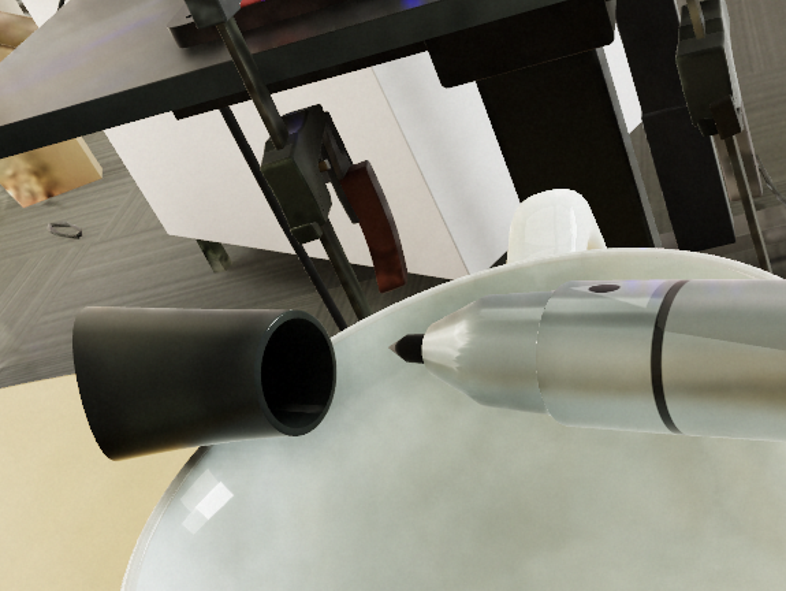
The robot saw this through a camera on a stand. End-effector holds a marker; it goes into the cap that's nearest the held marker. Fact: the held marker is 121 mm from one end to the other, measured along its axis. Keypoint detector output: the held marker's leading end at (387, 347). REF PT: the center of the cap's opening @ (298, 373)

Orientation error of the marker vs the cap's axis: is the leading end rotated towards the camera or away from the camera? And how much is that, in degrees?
3 degrees away

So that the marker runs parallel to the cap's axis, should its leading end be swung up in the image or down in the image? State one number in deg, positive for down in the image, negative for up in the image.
1

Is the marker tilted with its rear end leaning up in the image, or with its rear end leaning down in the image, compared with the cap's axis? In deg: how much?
1 degree down

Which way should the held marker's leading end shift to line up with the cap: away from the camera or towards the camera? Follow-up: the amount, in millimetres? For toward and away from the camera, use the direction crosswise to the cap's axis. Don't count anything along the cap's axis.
9.0 mm away

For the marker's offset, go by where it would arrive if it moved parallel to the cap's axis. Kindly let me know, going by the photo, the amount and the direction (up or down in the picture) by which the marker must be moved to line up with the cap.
Down, 3.3 mm

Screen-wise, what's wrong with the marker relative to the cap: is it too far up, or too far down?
It's too far up on the screen.
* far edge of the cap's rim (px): (333, 373)
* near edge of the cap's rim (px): (259, 373)
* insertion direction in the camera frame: [-0.91, -0.03, 0.42]
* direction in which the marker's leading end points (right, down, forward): [-0.89, -0.05, 0.46]
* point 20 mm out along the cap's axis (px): (431, 376)
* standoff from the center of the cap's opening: 20.1 mm
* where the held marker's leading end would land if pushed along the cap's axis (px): (248, 345)
